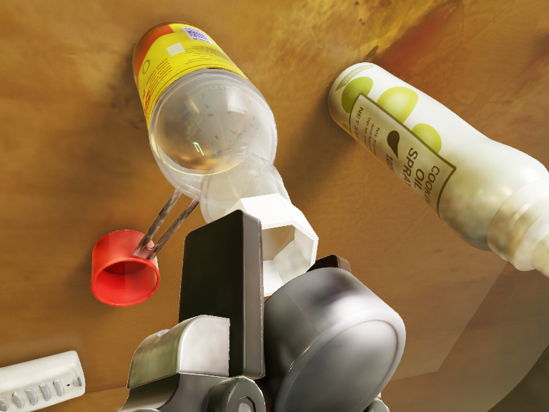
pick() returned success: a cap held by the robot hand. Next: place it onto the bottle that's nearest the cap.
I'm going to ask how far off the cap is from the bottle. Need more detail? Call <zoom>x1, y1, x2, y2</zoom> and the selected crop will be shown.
<zoom>160, 142, 430, 412</zoom>
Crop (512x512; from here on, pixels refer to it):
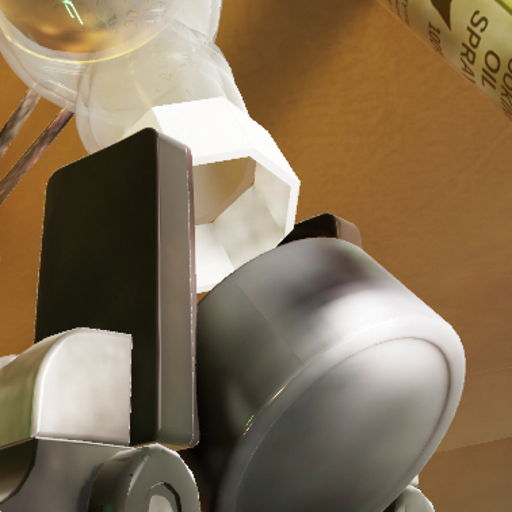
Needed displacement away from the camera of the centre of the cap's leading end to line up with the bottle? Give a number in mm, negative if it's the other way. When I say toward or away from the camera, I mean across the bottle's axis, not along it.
0
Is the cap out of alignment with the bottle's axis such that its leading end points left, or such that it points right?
Left
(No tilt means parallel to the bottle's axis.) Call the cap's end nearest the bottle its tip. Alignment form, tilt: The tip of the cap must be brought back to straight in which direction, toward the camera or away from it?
The tip must be brought back 2.4° toward the camera.
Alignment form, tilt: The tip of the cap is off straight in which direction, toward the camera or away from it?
The tip is off straight by 2.4° away from the camera.
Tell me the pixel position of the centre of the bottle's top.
(210, 227)
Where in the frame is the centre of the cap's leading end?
(269, 350)
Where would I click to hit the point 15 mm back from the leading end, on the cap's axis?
(340, 435)
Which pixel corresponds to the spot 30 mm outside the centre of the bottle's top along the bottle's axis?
(286, 387)
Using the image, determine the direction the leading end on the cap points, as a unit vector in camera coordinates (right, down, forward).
[-0.49, -0.43, 0.76]
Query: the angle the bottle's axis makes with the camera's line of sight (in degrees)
46.6°
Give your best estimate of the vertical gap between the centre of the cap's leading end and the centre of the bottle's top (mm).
24 mm
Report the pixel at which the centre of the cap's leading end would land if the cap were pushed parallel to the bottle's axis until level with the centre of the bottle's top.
(210, 226)
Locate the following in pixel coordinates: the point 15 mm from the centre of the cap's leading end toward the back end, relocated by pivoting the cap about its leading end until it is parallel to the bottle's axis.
(317, 453)
